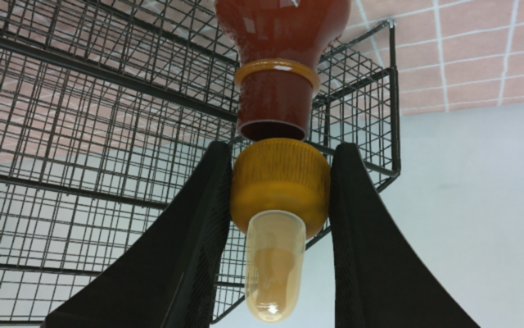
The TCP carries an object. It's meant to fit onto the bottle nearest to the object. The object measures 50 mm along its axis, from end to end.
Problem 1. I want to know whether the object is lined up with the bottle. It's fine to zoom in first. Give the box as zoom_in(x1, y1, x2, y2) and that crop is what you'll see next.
zoom_in(150, 48, 430, 328)
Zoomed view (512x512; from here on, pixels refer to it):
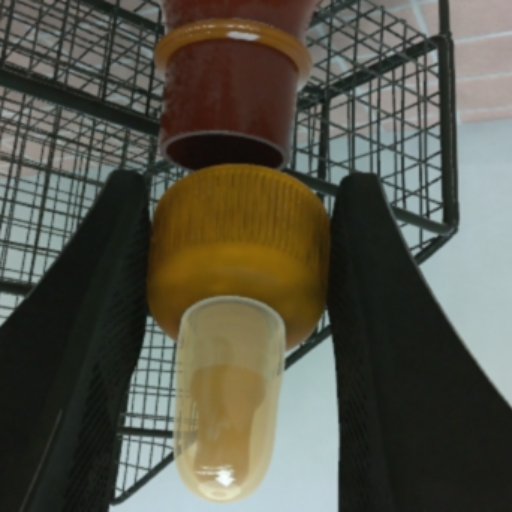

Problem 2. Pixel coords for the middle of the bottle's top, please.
(224, 156)

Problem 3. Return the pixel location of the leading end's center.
(240, 227)

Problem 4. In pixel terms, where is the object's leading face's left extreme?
(153, 220)

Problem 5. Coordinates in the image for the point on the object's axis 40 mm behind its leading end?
(227, 432)

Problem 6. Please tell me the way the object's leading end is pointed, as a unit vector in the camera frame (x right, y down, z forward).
[0.09, -0.72, 0.69]

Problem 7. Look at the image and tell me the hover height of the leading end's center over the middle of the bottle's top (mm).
12 mm

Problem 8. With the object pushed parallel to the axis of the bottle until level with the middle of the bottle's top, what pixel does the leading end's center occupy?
(245, 167)

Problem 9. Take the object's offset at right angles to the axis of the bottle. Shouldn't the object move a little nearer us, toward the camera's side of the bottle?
Yes

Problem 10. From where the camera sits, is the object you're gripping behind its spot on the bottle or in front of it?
Behind

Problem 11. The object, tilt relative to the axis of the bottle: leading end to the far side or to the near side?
far side

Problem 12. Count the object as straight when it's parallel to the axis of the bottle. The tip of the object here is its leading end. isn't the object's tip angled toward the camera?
no

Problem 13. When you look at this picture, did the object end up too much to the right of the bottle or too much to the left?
right
